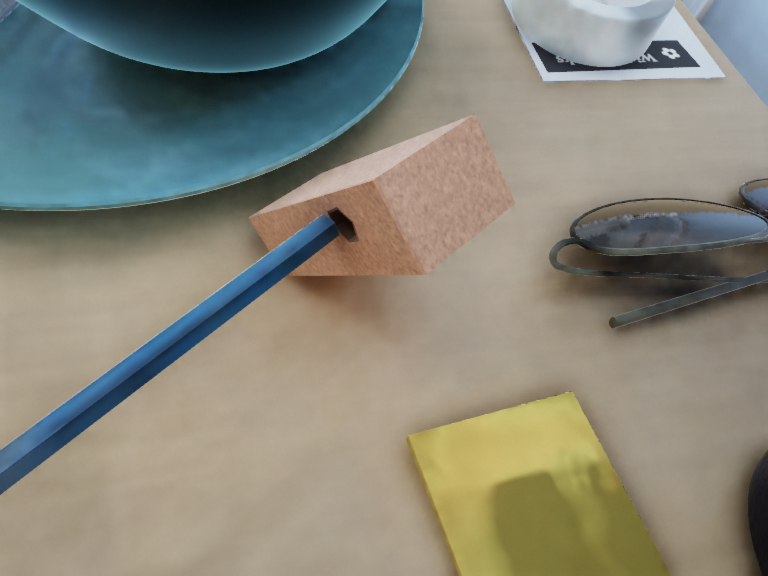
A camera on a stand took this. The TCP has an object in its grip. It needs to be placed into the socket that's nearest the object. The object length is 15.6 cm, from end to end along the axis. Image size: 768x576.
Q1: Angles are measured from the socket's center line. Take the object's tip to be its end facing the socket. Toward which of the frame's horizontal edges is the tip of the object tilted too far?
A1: Toward the top edge
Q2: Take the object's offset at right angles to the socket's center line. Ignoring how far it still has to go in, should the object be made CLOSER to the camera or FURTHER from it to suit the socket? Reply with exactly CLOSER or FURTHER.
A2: CLOSER
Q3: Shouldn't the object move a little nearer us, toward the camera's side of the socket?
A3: Yes
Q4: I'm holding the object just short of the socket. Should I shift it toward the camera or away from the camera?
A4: I should shift it toward the camera.
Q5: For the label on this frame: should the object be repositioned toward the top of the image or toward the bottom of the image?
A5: Bottom
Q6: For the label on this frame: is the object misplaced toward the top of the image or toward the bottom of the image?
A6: Top
